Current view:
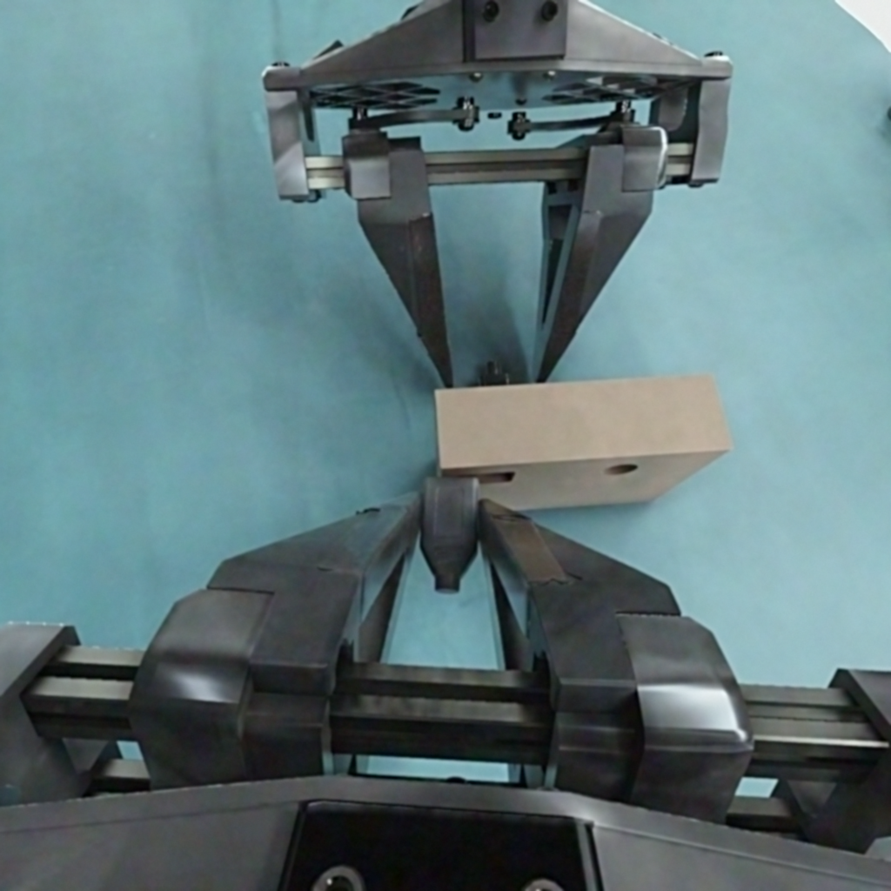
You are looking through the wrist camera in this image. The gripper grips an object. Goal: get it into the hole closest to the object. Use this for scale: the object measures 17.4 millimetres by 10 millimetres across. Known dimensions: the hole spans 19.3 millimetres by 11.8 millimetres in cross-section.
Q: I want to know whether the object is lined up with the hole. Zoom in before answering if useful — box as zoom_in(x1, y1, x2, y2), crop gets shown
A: zoom_in(380, 450, 580, 650)
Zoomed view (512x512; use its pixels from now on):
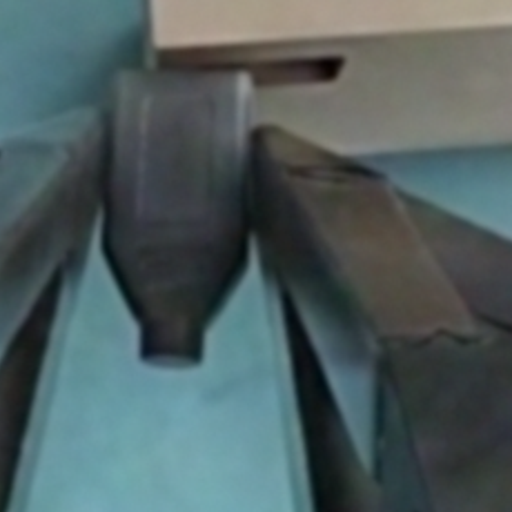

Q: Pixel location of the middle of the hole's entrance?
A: [267, 73]

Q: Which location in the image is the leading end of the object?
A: [183, 81]

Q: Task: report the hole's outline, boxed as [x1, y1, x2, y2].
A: [192, 55, 348, 91]

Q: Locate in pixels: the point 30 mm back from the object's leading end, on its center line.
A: [172, 318]

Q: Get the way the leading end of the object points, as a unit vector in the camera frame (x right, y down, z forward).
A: [0.05, -0.89, 0.46]

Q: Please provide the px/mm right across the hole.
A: 7.7

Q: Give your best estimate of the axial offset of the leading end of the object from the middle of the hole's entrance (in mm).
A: 1.3 mm

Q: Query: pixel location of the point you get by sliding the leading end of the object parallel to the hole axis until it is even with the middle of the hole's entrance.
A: [183, 71]

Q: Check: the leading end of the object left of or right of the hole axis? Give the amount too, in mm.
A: left, 10.8 mm

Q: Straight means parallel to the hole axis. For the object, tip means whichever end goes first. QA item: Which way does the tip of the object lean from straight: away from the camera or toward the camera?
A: The tip leans 7° away from the camera.

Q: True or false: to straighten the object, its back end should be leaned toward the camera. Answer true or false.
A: false

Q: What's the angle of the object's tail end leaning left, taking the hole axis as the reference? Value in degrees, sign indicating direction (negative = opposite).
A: +6

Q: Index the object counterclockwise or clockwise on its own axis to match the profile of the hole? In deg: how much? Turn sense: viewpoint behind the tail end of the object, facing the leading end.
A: clockwise, 6°

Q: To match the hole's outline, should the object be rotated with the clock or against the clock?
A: with

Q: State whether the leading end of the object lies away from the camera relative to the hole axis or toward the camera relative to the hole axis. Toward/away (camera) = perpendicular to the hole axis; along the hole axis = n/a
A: toward

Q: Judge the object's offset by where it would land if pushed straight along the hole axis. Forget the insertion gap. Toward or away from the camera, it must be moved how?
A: Away from the camera

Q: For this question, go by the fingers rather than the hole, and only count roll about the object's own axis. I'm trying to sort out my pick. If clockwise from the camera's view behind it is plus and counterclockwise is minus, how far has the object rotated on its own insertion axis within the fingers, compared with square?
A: -6°

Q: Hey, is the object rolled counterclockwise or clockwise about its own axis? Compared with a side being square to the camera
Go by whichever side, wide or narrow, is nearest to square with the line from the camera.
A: counterclockwise

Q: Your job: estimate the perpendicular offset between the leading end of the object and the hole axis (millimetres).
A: 11.7 mm
